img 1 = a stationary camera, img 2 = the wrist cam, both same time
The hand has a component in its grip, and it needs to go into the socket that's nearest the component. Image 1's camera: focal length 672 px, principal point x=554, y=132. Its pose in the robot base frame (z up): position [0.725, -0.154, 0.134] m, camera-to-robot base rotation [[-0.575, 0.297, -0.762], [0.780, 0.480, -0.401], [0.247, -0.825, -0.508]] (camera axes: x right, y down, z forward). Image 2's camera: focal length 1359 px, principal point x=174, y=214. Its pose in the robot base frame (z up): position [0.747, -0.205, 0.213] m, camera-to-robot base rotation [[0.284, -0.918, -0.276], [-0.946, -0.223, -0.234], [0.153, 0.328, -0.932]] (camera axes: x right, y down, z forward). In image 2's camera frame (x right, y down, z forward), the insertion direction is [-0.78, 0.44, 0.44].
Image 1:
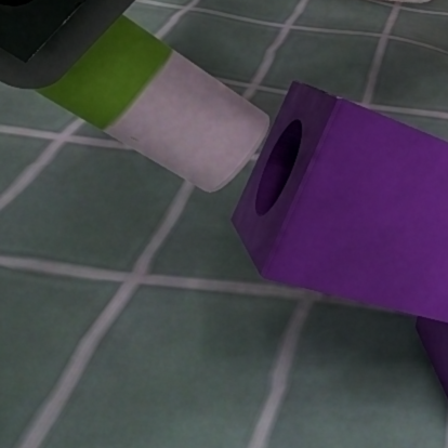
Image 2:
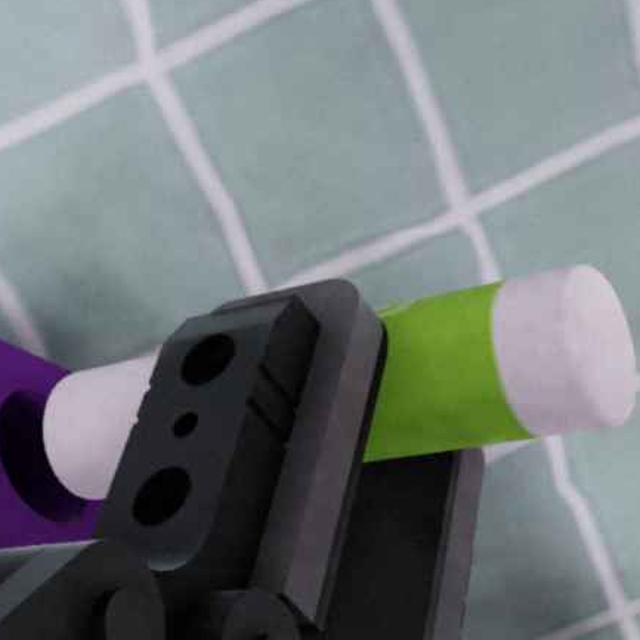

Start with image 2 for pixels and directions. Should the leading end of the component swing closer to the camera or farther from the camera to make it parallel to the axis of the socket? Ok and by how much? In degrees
Closer, 8°

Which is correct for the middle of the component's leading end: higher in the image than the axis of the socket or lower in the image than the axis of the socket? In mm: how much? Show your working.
Leading end at x=83, y=435, socket at x=45, y=454
Gap along the axis ≈ 6.7 mm
Pushed straight in, it lands at x=45, y=454
Its miss has a component of 0.4 px up in the image
Scale that way ≈ 7.68 px/mm
Offset = 0.4 / 7.68 = 0.1 mm
Answer: Higher, 0.1 mm

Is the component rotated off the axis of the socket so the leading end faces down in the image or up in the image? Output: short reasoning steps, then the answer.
Leading end at x=83, y=435
50 mm back along its center line: x=429, y=374
If it were straight, that would be at x=417, y=273
The difference has a component of 94.2 px down in the image
At about 9.19 px/mm, that's 94.2 / 9.19 = 10.3 mm
Its tail end leans asin(10.3 / 50) = 12° that way, so its leading end points up in the image
Answer: Up
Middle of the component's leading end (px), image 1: x=240, y=154
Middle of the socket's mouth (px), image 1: x=278, y=166
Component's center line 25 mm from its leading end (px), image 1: x=99, y=64
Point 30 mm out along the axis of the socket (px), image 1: x=88, y=103
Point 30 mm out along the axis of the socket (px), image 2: x=228, y=366
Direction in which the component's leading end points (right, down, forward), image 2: [-0.78, 0.23, 0.58]
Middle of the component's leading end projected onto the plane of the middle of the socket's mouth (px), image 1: x=278, y=167

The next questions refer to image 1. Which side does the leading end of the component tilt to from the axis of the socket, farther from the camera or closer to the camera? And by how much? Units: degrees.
Farther, 3°

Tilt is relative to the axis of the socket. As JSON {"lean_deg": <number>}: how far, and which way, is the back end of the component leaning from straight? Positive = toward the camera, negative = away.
{"lean_deg": 3}
